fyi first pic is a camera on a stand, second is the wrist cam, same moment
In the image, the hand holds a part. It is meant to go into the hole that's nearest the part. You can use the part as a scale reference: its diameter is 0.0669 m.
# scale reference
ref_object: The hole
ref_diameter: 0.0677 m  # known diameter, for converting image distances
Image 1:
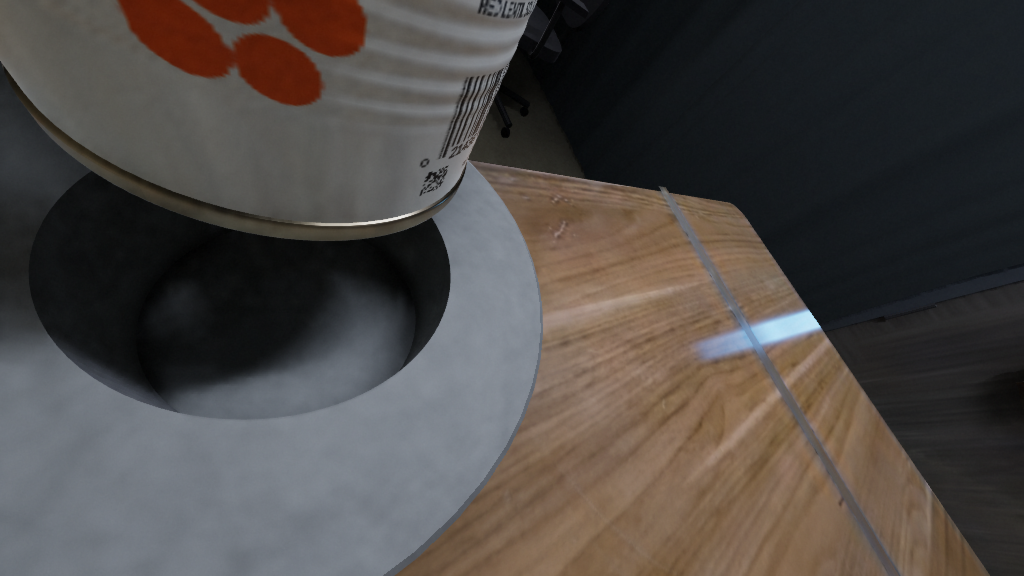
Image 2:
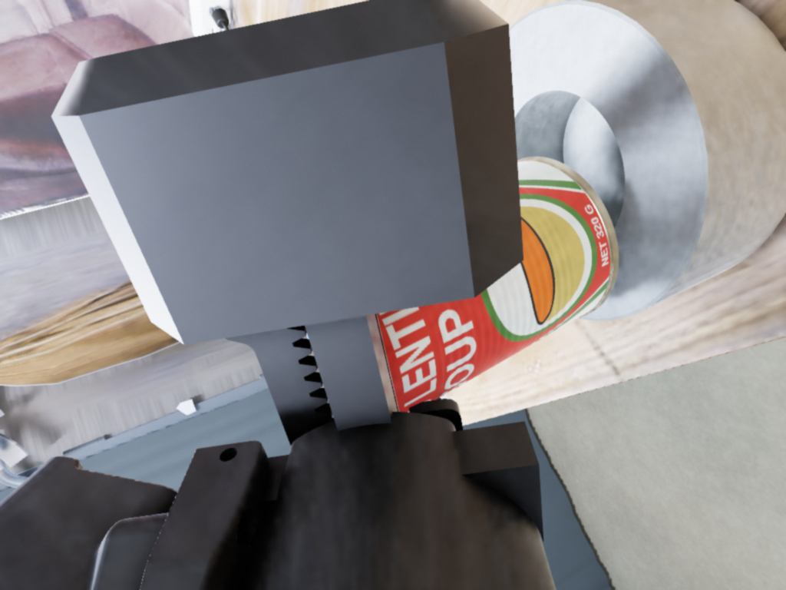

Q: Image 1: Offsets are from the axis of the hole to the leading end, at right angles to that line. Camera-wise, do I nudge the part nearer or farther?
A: nearer

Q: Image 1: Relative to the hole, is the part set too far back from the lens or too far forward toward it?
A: Too far back from the lens, 23 mm.

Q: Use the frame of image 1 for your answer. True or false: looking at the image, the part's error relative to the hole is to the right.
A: True

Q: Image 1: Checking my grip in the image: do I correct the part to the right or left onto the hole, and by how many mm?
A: Left, 2 mm

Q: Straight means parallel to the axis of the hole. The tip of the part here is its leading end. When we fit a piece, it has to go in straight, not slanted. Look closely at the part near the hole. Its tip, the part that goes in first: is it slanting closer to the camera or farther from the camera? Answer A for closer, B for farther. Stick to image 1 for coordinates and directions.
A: A

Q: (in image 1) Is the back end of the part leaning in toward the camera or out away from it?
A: away
